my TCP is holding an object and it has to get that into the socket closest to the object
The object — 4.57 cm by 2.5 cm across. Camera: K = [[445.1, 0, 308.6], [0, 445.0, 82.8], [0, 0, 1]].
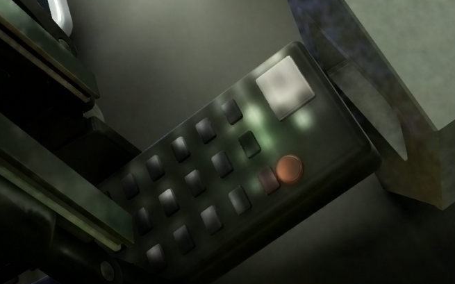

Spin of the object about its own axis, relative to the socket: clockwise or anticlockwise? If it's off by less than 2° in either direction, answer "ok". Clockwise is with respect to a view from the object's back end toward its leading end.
clockwise
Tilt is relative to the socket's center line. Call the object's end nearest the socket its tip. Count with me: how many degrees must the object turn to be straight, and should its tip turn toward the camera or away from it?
14 degrees, away from the camera.
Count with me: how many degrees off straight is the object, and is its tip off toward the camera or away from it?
14 degrees, toward the camera.
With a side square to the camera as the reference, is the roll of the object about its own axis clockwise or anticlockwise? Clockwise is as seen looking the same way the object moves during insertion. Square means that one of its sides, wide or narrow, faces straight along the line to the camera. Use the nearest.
anticlockwise
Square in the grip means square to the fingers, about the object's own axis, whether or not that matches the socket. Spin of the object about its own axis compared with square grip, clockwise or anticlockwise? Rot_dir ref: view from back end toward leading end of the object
clockwise
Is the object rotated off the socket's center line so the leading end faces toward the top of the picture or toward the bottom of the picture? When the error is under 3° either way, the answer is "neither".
neither
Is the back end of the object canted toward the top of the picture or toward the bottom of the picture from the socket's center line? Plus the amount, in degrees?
2° down
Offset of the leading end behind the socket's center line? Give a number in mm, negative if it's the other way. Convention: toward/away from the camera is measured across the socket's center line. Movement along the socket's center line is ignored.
+7
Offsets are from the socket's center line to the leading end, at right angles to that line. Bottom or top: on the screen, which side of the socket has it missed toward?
bottom
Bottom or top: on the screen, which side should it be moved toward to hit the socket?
top
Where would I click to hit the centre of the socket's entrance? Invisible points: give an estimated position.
(354, 87)
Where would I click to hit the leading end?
(342, 99)
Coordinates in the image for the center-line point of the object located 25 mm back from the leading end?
(279, 143)
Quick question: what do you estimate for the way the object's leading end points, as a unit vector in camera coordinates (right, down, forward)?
[0.81, -0.58, -0.08]
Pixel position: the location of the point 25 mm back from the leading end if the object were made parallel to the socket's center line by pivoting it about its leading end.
(276, 142)
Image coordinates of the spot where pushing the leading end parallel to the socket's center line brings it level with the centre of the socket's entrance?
(352, 92)
